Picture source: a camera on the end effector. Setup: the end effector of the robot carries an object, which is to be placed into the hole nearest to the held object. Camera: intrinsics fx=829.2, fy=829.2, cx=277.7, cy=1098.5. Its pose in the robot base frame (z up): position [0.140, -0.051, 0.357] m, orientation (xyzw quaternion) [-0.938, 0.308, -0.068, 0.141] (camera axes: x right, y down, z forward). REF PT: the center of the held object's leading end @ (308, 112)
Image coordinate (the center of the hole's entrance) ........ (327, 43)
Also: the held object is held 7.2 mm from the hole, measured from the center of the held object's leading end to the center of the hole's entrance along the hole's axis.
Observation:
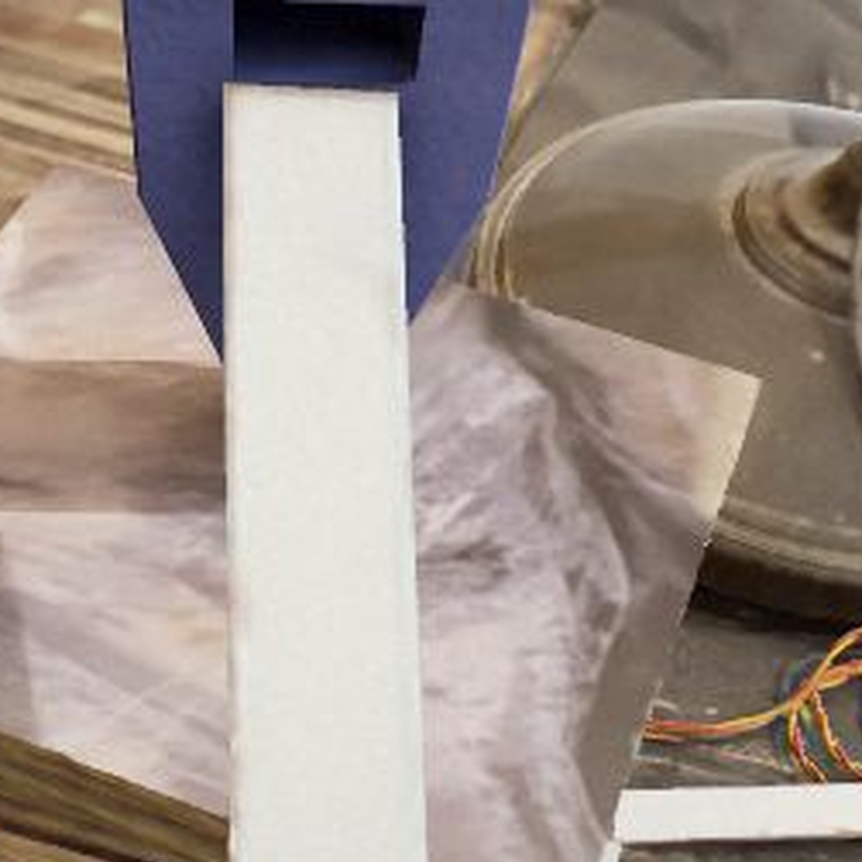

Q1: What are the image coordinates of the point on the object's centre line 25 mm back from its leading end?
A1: (312, 246)
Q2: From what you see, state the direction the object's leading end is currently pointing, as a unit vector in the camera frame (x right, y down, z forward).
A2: [-0.02, -0.99, 0.12]
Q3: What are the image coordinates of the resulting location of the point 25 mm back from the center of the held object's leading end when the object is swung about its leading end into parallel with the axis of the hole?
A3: (325, 209)
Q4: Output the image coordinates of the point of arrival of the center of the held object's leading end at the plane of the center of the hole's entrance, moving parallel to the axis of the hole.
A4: (304, 86)
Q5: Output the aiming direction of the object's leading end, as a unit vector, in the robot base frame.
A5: [0.57, 0.80, 0.19]
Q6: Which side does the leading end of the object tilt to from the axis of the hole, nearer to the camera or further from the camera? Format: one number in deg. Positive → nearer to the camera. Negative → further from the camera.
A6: 9
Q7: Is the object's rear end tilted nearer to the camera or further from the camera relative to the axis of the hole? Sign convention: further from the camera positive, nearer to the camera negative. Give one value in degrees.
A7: 9
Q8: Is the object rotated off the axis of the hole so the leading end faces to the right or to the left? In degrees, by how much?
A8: 7 degrees right
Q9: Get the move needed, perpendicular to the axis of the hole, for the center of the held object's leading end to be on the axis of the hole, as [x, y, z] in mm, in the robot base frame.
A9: [2.9, -1.8, 4.6]
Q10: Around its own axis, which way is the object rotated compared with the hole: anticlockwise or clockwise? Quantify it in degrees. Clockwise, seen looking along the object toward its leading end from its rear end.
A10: 1 degree anticlockwise
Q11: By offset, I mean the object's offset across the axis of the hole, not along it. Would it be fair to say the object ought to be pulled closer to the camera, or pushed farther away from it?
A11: pulled
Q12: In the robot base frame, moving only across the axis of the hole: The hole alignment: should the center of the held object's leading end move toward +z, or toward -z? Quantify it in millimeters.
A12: 5 mm +z
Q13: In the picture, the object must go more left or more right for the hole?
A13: More right
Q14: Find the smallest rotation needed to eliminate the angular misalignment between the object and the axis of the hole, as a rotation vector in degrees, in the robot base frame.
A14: [-9, 6, 4]
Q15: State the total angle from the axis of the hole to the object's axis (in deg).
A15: 11
